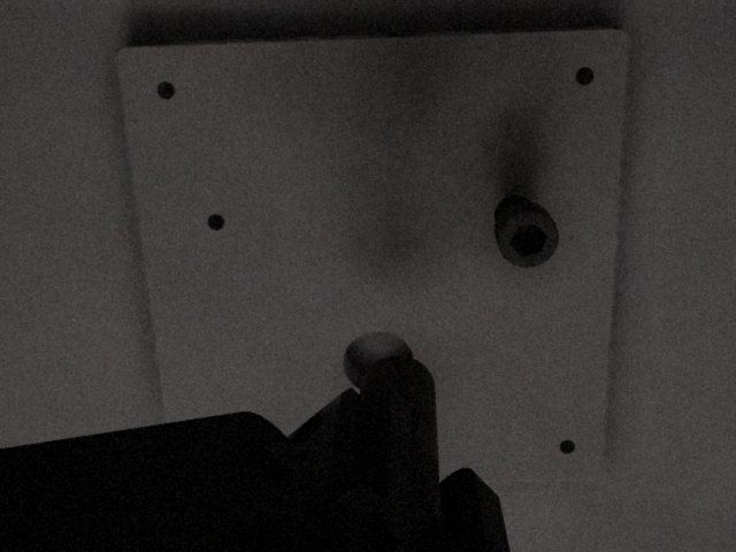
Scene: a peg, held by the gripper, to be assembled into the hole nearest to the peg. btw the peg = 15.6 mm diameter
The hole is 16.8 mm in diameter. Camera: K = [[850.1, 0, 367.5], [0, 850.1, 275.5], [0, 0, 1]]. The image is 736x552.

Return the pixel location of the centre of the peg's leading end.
[397, 388]

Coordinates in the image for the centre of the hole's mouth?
[378, 363]

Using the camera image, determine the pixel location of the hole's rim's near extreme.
[379, 331]

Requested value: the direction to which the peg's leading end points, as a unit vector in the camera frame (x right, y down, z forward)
[0.05, -0.35, 0.93]

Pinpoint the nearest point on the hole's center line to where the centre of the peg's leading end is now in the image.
[375, 415]

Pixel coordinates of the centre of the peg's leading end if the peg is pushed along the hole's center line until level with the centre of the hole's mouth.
[398, 338]

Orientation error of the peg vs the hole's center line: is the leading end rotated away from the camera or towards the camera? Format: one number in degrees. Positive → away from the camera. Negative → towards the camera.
-1

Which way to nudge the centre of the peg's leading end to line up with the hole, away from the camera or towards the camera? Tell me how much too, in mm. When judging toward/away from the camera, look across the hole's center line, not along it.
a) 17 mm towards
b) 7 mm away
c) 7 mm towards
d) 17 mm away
b
